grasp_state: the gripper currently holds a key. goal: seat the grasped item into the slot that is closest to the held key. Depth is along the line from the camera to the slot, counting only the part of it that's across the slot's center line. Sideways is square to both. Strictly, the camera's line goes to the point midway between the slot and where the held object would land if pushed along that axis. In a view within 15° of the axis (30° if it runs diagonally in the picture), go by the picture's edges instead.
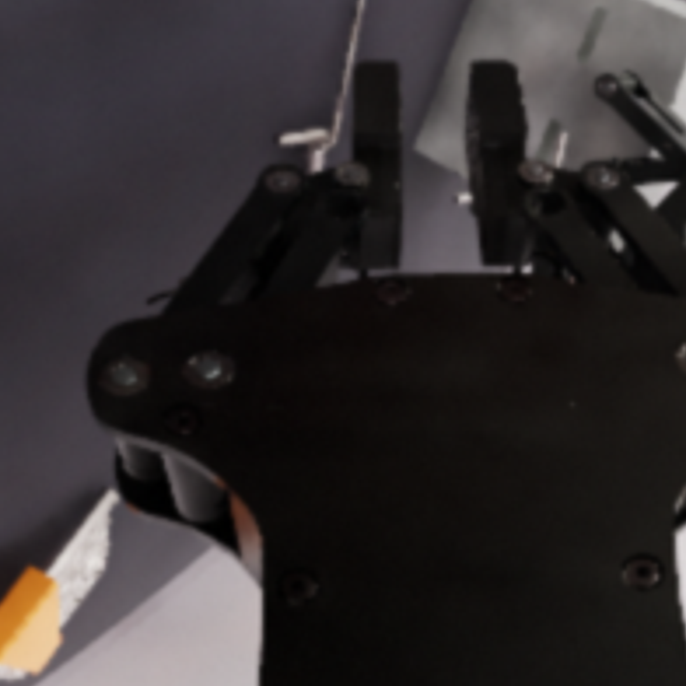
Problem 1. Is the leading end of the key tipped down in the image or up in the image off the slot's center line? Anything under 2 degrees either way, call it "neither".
Down

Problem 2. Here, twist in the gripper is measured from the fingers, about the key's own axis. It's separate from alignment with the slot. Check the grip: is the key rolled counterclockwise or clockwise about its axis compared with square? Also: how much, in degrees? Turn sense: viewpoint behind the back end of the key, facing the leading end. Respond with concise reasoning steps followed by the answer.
Across its leading end, its midline runs from [554, 182] to [564, 132]
Square in the fingers, that would run from [549, 180] to [569, 134]
So it's rolled about 14° counterclockwise
So: Counterclockwise, 14 degrees

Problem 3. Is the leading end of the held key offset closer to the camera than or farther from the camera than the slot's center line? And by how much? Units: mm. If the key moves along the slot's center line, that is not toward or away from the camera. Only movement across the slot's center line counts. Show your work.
Leading end at [559, 157], slot at [545, 146]
Gap along the axis ≈ 3.1 mm
Pushed straight in, it lands at [563, 156]
Its miss has a component of 14.6 px closer to the camera
Scale that way ≈ 2.88 px/mm
Offset = 14.6 / 2.88 = 5.1 mm
So: Closer, 5.1 mm

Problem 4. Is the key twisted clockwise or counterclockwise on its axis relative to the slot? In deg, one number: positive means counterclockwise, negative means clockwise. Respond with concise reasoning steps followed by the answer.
Across its leading end, its midline runs from [554, 182] to [564, 132]
Matched to the slot, that would run from [549, 180] to [569, 134]
So it's rolled about 13° counterclockwise
So: 13

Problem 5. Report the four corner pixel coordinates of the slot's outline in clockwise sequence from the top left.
[550, 118], [561, 123], [539, 175], [529, 169]

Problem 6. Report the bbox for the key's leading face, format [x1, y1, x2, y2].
[551, 132, 567, 182]

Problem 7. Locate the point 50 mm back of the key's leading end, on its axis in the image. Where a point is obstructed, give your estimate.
[473, 171]

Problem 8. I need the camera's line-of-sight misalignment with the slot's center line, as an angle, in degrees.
25 degrees
